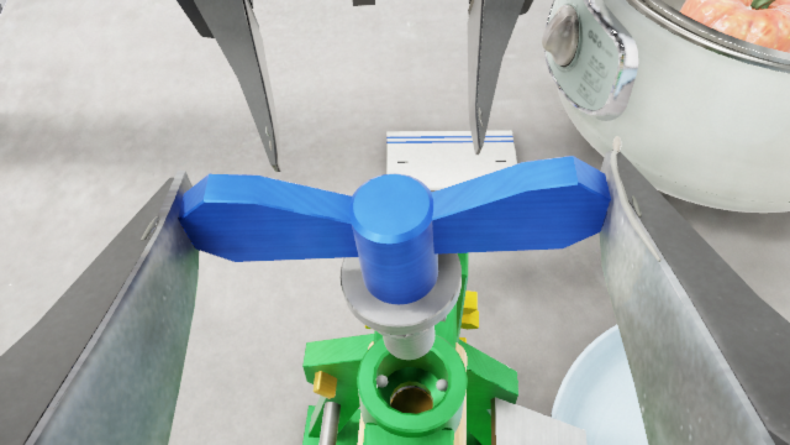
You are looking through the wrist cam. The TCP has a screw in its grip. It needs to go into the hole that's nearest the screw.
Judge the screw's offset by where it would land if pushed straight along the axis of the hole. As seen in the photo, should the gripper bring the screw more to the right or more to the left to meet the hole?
It should bring it more to the right.
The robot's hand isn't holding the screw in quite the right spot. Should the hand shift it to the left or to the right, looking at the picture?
It should shift it to the right.
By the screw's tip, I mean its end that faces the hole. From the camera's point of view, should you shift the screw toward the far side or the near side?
The far side
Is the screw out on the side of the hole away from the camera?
No
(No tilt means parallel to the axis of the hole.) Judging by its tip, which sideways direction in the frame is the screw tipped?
Right
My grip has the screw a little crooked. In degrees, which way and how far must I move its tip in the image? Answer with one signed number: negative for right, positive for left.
4°
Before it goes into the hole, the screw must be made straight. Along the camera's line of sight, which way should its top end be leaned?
Away from the camera
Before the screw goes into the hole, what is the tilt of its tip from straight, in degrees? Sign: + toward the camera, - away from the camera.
-2°
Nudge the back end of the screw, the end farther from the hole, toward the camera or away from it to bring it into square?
Away from it
